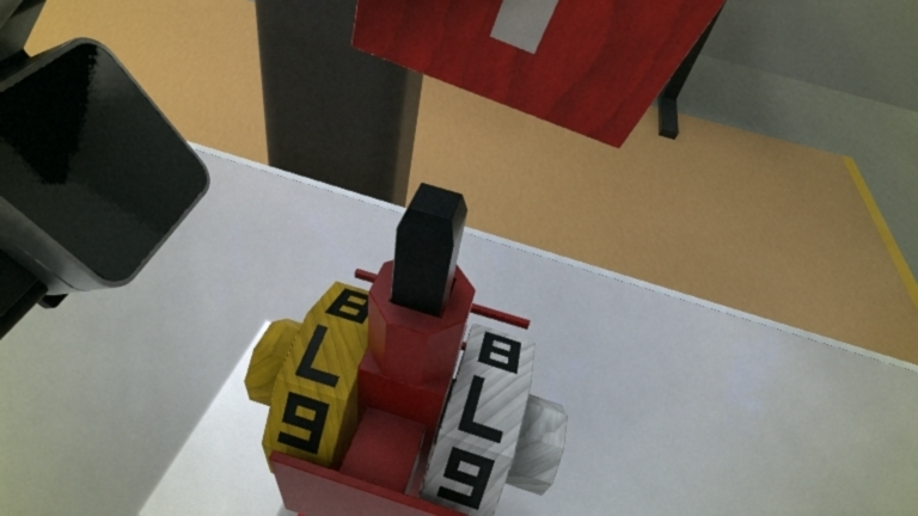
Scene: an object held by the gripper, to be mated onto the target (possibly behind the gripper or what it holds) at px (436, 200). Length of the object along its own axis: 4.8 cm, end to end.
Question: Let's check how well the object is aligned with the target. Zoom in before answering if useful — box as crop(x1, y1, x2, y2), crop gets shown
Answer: crop(230, 0, 700, 470)
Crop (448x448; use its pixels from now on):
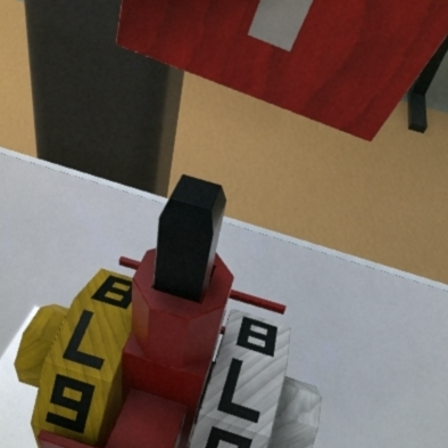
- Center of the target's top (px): (196, 191)
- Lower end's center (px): (255, 63)
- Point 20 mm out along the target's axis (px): (209, 105)
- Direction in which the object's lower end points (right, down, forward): [-0.29, 0.59, 0.76]
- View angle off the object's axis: 61.8°
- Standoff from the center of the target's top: 30.2 mm
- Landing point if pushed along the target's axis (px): (225, 204)
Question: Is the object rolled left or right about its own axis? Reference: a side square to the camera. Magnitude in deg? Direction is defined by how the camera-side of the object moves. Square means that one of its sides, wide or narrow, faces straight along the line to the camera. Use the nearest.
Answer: Right, 3.9°
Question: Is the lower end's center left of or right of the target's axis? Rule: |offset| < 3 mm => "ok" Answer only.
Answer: Right
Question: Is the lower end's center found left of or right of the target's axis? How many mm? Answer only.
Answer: Right, 6.3 mm
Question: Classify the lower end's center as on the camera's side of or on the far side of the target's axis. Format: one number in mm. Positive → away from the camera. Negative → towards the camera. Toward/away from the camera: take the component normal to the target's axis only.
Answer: -2.4
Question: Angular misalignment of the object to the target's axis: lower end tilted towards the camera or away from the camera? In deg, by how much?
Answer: Away, 4.4°
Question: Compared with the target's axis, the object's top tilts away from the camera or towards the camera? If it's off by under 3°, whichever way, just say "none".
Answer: Towards
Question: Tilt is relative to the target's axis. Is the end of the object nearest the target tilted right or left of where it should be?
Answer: left
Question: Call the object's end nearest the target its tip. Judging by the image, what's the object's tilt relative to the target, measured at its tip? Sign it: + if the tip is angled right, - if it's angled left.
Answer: -9.0°
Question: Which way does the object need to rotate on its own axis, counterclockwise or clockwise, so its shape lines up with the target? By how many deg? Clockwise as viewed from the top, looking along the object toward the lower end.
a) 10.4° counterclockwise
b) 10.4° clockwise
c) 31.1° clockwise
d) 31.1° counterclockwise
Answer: b
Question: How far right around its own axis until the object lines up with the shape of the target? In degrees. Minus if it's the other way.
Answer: -10.4
